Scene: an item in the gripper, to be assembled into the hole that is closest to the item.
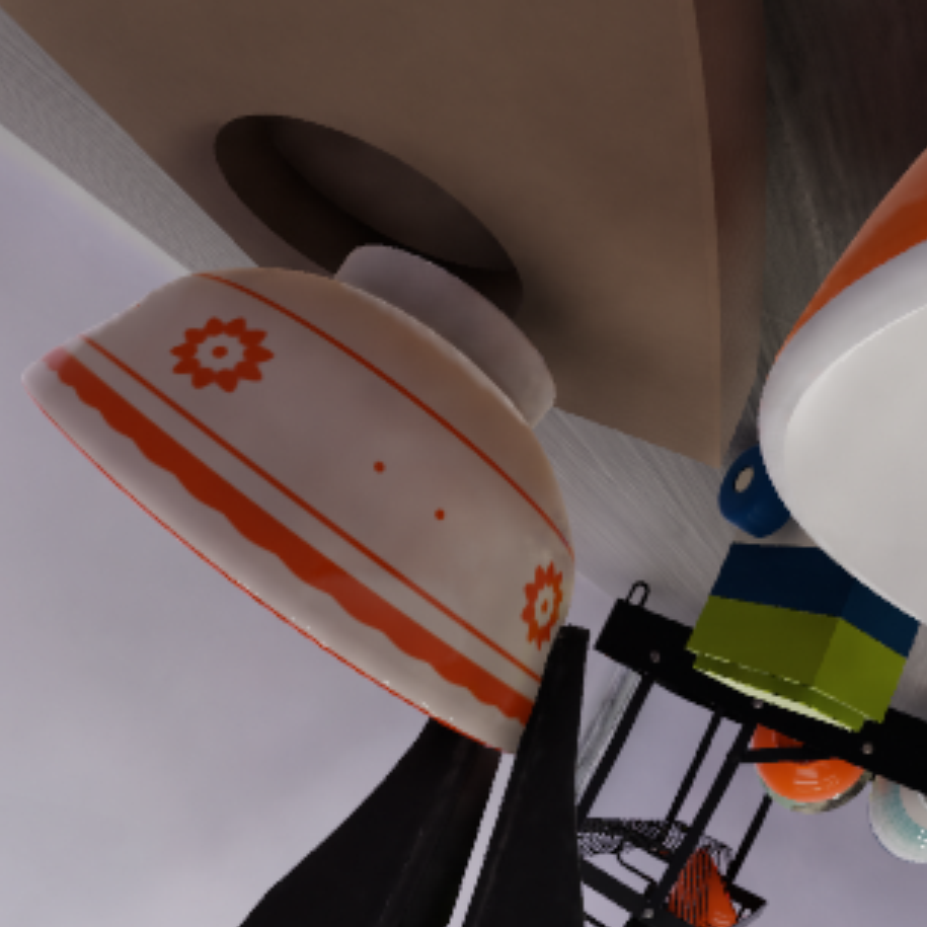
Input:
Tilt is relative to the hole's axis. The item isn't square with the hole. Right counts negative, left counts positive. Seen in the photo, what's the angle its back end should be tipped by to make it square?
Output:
-8°

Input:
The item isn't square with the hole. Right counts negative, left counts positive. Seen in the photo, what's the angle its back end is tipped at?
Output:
8°

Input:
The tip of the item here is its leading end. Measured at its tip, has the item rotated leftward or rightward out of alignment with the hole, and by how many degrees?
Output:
Rightward, 8°

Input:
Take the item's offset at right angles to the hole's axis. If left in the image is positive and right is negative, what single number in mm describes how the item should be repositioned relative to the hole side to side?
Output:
+25.4 mm
